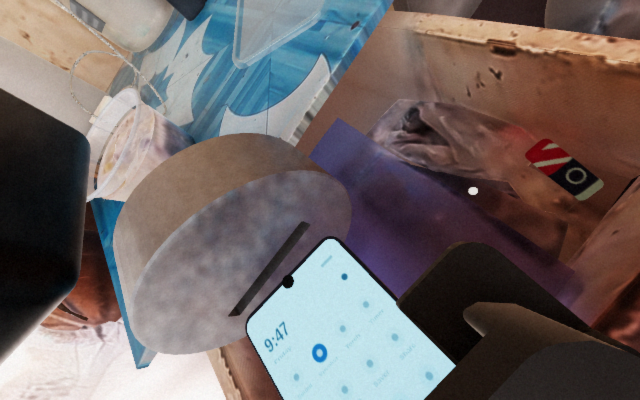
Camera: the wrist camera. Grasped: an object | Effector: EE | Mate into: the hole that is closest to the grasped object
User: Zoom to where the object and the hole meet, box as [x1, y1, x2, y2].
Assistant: [140, 60, 470, 390]
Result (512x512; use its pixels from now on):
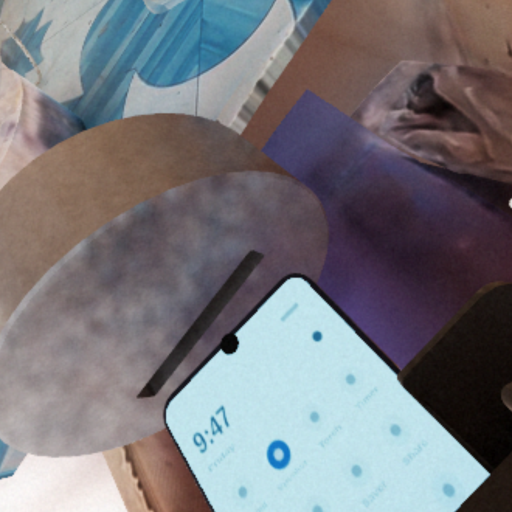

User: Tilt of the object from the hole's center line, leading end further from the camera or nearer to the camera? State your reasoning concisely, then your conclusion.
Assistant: If it were straight, the object would be seen about 63° from end-on
It's seen about 67° from end-on
Its rear end leans 67 - 63 = 4° further from the camera, so its leading end points nearer to the camera
Answer: nearer

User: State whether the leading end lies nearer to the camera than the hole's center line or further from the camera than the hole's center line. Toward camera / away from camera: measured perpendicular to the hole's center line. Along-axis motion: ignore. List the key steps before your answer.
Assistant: Leading end at (229, 337), hole at (200, 326)
Gap along the axis ≈ 12.3 mm
Pushed straight in, it lands at (212, 313)
Its miss has a component of 3.0 px nearer to the camera
Scale that way ≈ 1.36 px/mm
Offset = 3.0 / 1.36 = 2.2 mm
Answer: nearer

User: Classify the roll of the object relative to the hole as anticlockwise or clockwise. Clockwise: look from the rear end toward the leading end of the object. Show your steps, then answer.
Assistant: Across its leading end, its midline runs from (168, 401) to (291, 272)
Matched to the hole, that would run from (176, 400) to (286, 270)
So it's rolled about 8° clockwise
Answer: clockwise

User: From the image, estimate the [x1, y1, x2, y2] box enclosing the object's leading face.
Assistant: [160, 269, 295, 402]

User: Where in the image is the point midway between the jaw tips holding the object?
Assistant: (361, 510)

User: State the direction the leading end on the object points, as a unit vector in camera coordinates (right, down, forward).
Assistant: [-0.62, -0.59, 0.51]

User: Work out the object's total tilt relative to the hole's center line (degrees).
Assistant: 4 deg
